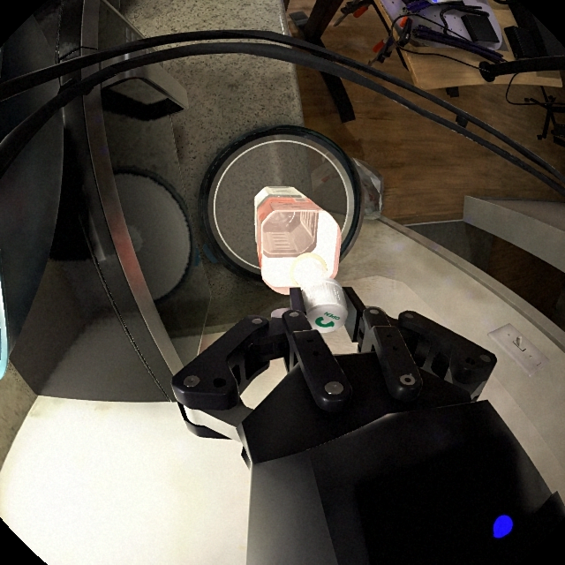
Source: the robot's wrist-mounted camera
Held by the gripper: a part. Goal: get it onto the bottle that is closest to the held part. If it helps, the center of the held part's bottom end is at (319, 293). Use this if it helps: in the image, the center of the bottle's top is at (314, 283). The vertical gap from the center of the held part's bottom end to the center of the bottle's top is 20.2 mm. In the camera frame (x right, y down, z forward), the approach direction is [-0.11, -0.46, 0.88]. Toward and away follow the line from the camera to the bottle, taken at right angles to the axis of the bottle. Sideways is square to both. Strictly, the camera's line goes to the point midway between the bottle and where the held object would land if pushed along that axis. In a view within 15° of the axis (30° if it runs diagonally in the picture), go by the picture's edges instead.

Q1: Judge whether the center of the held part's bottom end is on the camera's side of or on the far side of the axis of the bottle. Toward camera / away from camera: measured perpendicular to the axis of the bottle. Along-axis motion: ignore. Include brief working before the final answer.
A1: Leading end at (319, 293), bottle at (314, 283)
Gap along the axis ≈ 20.2 mm
Pushed straight on, it lands at (313, 280)
Its miss has a component of 3.5 px towards the camera
Scale that way ≈ 1.15 px/mm
Offset = 3.5 / 1.15 = 3.0 mm
=> Camera's side
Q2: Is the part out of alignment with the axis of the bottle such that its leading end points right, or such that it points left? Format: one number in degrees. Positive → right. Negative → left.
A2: +11
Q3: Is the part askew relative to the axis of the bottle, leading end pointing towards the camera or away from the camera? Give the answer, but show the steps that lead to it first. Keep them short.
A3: If it were straight, the part would be seen about 33° from end-on
It's seen about 46° from end-on
Its tail end leans 46 - 33 = 13° away from the camera, so its leading end points towards the camera
=> Towards
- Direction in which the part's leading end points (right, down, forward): [-0.03, -0.68, 0.73]
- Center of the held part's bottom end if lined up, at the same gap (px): (321, 296)
